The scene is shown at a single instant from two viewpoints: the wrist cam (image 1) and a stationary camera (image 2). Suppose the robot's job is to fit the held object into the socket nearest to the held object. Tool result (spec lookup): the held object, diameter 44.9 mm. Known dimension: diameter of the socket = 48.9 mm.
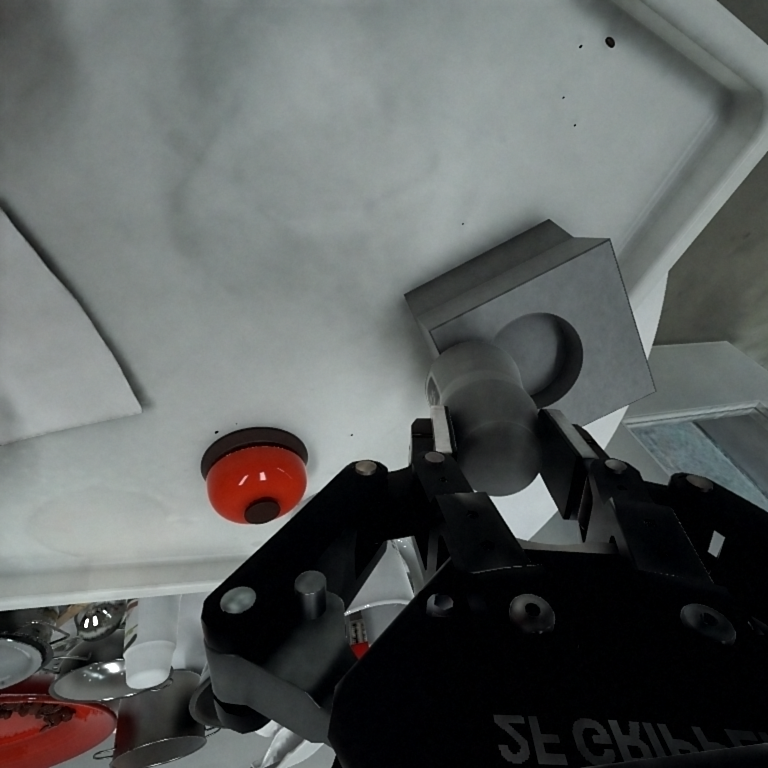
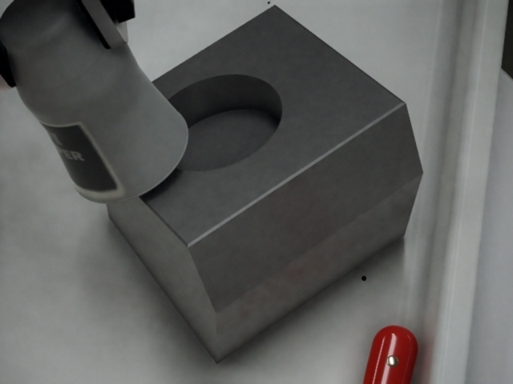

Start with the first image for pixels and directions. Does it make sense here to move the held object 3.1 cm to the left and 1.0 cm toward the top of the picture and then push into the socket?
No. That move goes the wrong way. Tilt the held object's back end 7° to the right and 2° toward the top of the picture, pivoting on its leading end. Shift the held object 3.1 cm to the right and 1.0 cm toward the top of the picture. Then guide it straight in.
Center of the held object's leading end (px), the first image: [472, 387]
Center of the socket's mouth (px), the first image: [533, 363]
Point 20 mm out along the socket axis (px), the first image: [551, 375]
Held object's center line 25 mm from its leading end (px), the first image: [480, 408]
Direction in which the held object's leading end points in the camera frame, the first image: [0.05, -0.35, 0.93]
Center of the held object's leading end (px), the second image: [129, 152]
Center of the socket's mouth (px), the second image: [215, 121]
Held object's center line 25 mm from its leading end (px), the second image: [97, 105]
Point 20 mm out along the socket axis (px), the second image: [199, 79]
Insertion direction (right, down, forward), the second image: [0.25, 0.68, 0.69]
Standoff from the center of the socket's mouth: 0.5 cm
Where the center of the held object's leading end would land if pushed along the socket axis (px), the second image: [133, 162]
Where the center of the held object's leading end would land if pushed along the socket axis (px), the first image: [470, 383]
